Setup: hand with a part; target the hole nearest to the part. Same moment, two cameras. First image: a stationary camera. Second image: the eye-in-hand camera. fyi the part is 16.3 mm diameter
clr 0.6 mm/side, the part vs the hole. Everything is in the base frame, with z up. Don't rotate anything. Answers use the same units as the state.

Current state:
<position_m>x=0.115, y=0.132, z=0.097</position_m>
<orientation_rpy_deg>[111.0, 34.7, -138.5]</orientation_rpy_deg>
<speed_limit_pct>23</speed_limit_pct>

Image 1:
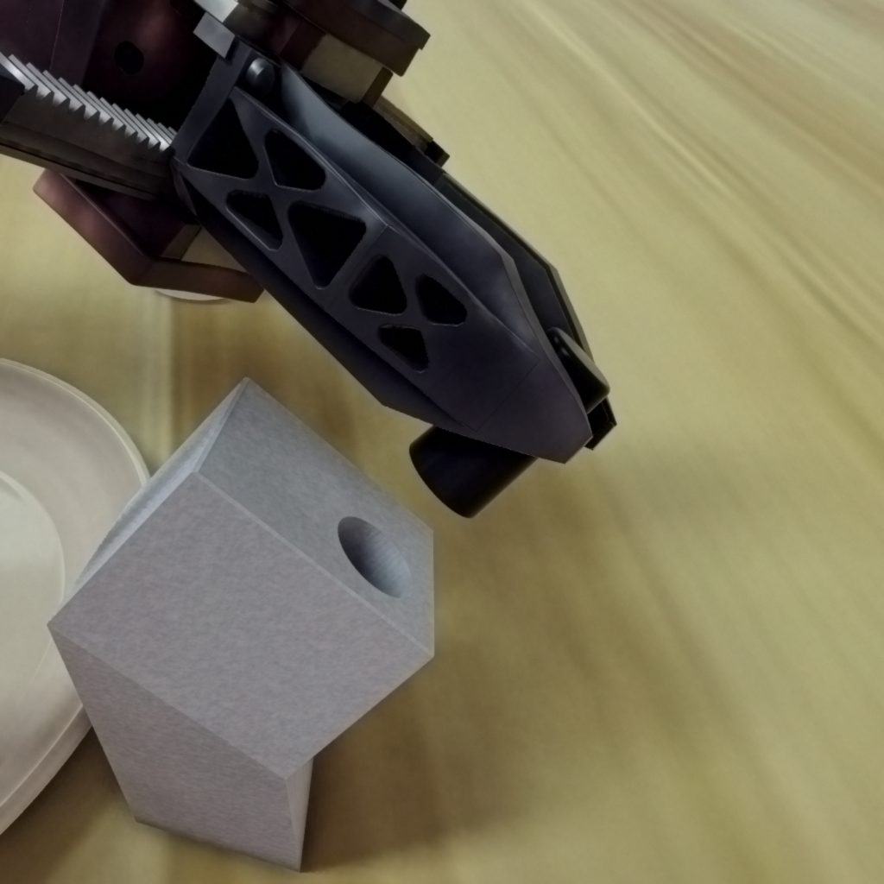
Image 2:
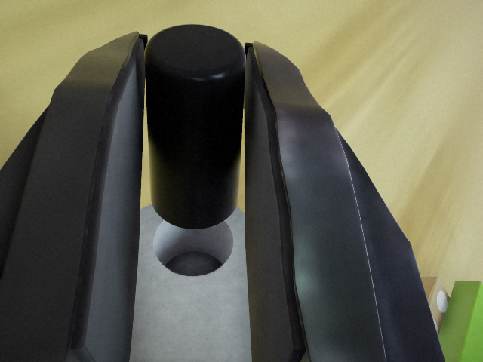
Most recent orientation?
[111.0, 34.7, -138.5]
